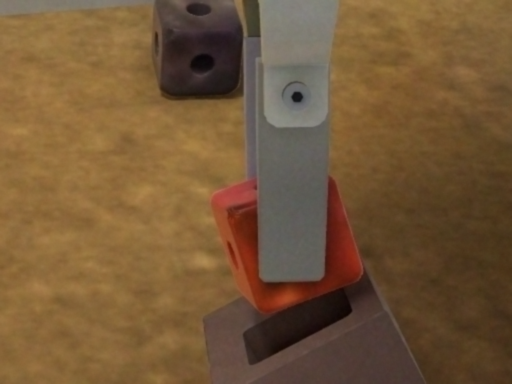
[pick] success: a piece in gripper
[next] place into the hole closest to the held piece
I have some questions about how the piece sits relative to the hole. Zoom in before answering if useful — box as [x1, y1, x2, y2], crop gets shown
[220, 134, 470, 384]
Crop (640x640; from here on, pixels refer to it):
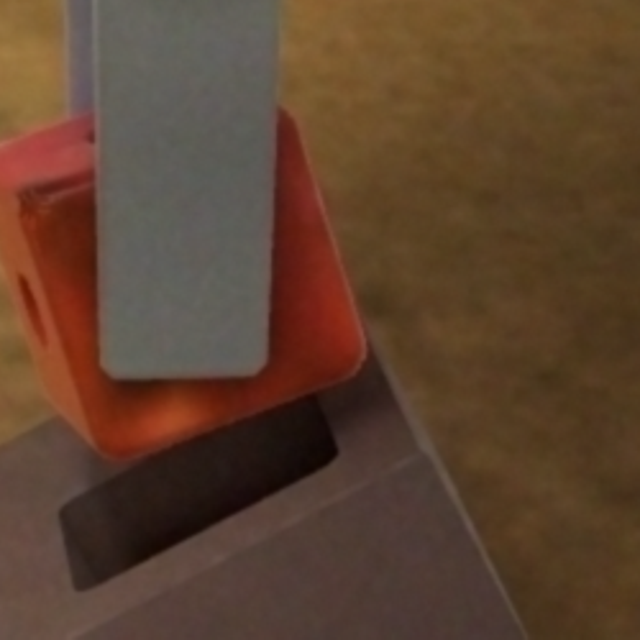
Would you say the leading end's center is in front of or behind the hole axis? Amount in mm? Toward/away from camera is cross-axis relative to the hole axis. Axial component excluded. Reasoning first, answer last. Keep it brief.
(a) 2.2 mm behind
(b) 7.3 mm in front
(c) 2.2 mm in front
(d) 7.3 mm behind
Leading end at (210, 393), hole at (194, 483)
Gap along the axis ≈ 8.2 mm
Pushed straight in, it lands at (241, 451)
Its miss has a component of 5.6 px away from the viewer
Scale that way ≈ 2.57 px/mm
Offset = 5.6 / 2.57 = 2.2 mm
Answer: a
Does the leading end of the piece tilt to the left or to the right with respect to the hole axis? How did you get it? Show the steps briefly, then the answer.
Leading end at (210, 393)
10 mm back along its center line: (184, 315)
If it were straight, that would be at (171, 321)
The difference has a component of 15.0 px to the right
At about 8.5 px/mm, that's 15.0 / 8.5 = 1.8 mm
Its rear end leans asin(1.8 / 10) = 10° that way, so its leading end points to the left
Answer: Left
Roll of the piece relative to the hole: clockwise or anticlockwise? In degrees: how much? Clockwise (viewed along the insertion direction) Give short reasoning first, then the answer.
Across its leading end, its midline runs from (80, 441) to (338, 344)
Matched to the hole, that would run from (77, 435) to (342, 350)
So it's rolled about 9° anticlockwise
Answer: Anticlockwise, 9 degrees
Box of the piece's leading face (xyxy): [51, 317, 376, 473]
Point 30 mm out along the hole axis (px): (77, 267)
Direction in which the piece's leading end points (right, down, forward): [0.30, 0.93, 0.22]
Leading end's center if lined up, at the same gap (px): (162, 424)
